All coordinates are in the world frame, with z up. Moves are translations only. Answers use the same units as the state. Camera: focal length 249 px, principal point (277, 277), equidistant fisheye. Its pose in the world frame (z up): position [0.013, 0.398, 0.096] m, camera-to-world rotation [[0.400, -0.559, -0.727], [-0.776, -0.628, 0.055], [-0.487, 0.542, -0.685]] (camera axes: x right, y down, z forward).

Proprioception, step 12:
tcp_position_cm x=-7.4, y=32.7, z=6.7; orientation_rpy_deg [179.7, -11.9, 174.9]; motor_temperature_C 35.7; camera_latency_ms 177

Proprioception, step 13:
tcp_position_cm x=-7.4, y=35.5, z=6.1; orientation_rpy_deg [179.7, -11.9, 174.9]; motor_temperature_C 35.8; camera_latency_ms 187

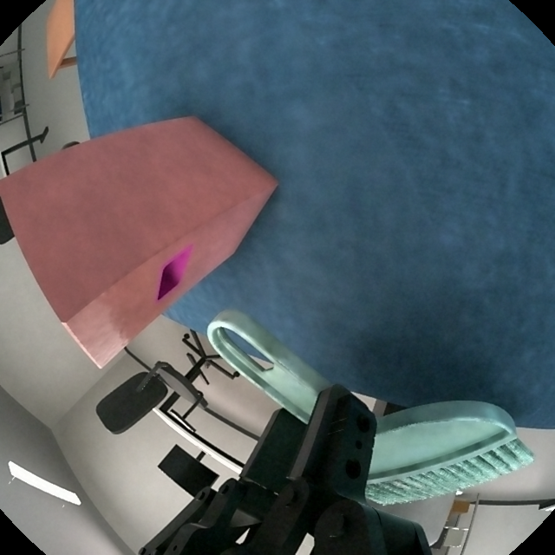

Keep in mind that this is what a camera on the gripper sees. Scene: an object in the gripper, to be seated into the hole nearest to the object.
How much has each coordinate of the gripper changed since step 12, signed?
x=0.0, y=2.8, z=-0.6
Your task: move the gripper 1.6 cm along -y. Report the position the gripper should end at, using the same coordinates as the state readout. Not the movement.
x=-7.4, y=33.9, z=6.1
